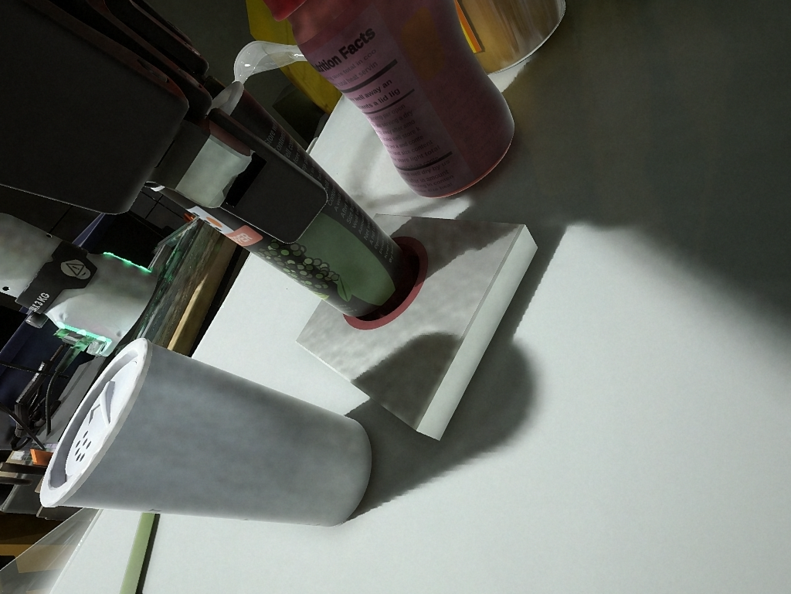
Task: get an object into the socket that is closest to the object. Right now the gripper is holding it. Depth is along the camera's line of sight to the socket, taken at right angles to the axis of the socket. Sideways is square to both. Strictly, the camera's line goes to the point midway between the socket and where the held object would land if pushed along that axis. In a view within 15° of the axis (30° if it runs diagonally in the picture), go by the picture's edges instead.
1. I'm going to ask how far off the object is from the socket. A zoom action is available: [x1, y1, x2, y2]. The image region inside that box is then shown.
[250, 160, 450, 360]
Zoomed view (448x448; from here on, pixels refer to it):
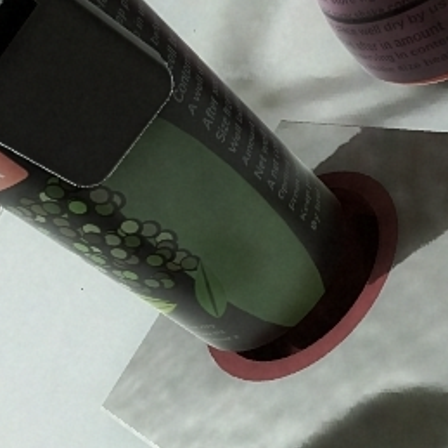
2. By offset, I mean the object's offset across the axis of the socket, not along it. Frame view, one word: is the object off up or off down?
down
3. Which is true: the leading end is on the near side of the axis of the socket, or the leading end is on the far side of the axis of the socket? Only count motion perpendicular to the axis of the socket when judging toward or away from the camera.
Far side
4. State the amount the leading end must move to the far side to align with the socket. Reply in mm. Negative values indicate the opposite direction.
-6
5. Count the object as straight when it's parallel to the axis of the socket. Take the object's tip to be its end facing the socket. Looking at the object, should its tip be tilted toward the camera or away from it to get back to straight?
toward
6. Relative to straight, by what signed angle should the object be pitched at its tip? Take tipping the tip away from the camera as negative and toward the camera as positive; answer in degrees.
+2°
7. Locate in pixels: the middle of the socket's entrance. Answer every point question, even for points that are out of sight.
(294, 270)
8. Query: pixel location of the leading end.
(265, 264)
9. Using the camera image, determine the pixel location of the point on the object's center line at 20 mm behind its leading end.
(202, 212)
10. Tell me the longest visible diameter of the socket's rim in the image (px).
201
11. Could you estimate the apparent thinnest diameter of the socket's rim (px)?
123
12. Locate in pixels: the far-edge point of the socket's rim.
(251, 235)
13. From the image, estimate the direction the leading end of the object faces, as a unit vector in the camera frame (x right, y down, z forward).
[0.56, 0.47, 0.68]
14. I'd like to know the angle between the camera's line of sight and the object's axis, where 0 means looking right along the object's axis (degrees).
53
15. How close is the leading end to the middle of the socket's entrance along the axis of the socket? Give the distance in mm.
3 mm
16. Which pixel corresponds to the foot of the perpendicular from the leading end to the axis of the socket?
(286, 264)
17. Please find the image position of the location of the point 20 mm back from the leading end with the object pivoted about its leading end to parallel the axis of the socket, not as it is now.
(200, 211)
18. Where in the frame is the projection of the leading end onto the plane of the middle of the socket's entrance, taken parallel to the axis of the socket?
(273, 270)
